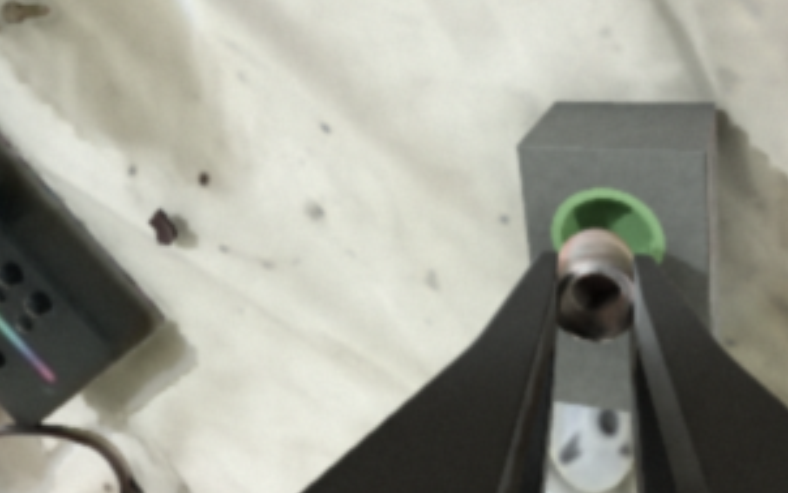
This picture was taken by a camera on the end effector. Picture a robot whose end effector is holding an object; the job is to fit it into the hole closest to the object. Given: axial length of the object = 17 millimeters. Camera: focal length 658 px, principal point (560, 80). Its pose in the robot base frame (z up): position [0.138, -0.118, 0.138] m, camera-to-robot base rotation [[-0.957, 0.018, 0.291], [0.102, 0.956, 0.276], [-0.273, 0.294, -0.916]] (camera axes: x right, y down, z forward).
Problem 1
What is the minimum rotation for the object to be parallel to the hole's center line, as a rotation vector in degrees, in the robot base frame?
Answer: [-12, 15, 0]
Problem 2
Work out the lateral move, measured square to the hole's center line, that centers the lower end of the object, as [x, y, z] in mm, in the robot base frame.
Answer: [0.1, 0.2, 0.0]
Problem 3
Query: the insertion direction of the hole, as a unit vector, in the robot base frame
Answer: [0.00, 0.00, -1.00]
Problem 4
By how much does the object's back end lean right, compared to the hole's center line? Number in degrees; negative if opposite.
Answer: +8
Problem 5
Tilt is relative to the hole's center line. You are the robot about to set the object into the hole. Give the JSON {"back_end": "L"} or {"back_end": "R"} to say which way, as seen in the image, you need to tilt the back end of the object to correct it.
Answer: {"back_end": "L"}
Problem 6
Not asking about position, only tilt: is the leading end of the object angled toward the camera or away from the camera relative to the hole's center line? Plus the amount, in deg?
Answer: 17° away
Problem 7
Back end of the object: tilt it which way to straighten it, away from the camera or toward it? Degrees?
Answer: Away from the camera, 17°
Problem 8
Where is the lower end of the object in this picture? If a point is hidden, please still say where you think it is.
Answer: (595, 265)
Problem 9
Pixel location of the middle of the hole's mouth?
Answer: (606, 239)
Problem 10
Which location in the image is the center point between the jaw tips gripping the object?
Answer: (594, 281)
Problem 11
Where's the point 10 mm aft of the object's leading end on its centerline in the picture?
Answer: (596, 286)
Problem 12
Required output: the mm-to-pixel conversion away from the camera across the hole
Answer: 4.4
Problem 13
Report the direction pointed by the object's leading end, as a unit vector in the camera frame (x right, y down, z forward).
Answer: [0.04, -0.07, 1.00]
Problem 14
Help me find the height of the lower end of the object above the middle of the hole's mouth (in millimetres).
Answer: 9.7
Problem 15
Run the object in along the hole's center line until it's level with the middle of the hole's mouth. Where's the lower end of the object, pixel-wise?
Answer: (606, 238)
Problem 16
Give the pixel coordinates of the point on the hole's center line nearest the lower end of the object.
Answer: (595, 266)
